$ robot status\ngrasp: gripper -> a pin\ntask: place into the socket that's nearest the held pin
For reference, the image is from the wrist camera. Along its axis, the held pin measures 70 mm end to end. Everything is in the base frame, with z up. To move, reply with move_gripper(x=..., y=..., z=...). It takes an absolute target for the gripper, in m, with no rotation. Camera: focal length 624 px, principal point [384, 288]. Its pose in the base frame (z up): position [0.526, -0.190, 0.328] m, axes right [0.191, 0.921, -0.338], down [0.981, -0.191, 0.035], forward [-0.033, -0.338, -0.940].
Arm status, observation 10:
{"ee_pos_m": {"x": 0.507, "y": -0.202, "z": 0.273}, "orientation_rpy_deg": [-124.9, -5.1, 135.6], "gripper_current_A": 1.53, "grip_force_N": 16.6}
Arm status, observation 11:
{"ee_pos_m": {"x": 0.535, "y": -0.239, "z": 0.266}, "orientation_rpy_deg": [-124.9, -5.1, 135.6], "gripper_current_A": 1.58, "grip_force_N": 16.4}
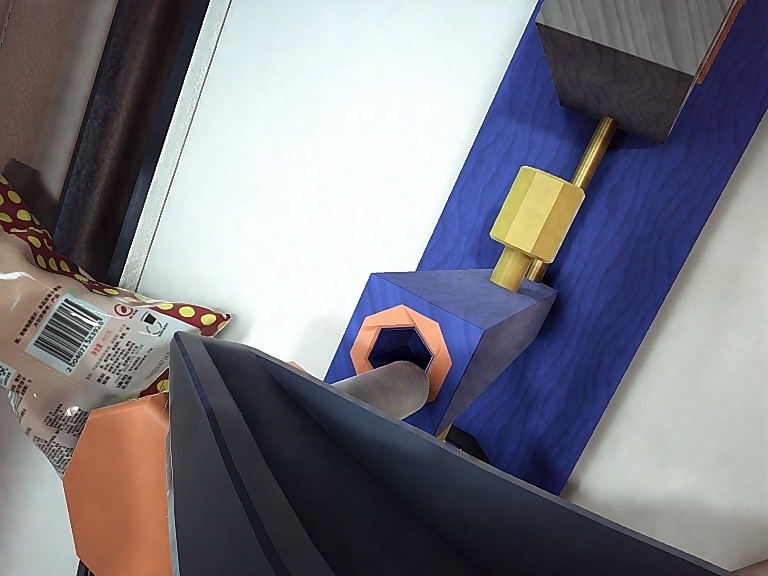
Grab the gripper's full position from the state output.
{"x": 0.535, "y": -0.239, "z": 0.266}

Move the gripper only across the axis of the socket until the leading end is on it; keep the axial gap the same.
move_gripper(x=0.530, y=-0.242, z=0.266)

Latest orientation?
[-124.9, -5.1, 135.6]

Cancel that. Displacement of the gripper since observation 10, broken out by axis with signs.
{"x": 0.028, "y": -0.037, "z": -0.007}
